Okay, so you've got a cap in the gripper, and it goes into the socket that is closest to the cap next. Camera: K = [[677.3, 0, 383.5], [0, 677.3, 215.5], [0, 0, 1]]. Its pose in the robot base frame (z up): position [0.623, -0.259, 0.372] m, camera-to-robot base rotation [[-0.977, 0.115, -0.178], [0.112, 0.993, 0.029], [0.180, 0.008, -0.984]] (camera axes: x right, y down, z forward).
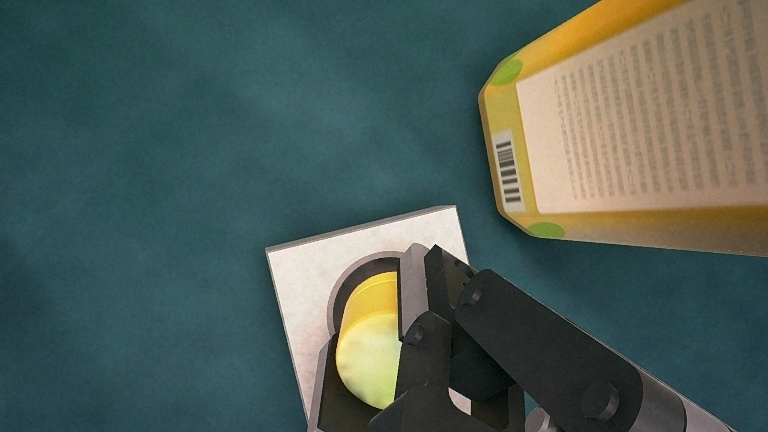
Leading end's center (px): (400, 320)
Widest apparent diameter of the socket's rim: 115 px
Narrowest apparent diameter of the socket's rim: 110 px
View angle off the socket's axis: 14 degrees
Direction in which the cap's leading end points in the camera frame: [0.09, -0.41, 0.91]
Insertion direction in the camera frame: [-0.18, -0.01, 0.98]

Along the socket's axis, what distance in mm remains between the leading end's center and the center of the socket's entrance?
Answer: Hard to tell from nearly end-on: probably 0 to 22 mm. A side view would settle it.
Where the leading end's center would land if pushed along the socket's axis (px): (389, 311)

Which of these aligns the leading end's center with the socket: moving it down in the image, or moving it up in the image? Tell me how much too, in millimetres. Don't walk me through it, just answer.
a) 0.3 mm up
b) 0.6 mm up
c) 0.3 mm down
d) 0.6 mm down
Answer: d

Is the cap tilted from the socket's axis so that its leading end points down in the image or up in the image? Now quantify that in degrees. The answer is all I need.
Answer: Up, 24 degrees

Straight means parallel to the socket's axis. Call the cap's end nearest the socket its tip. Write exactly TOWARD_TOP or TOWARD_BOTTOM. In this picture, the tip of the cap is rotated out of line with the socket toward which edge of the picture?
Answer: TOWARD_TOP

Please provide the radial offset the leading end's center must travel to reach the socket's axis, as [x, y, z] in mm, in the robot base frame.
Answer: [0.0, 0.6, 0.0]

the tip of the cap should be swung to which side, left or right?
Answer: left

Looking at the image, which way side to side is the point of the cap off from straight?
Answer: Right

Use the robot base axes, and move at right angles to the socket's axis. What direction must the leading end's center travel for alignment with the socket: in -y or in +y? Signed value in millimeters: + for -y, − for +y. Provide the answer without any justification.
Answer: -0.6

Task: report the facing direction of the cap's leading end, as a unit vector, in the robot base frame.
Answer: [-0.30, -0.37, -0.88]
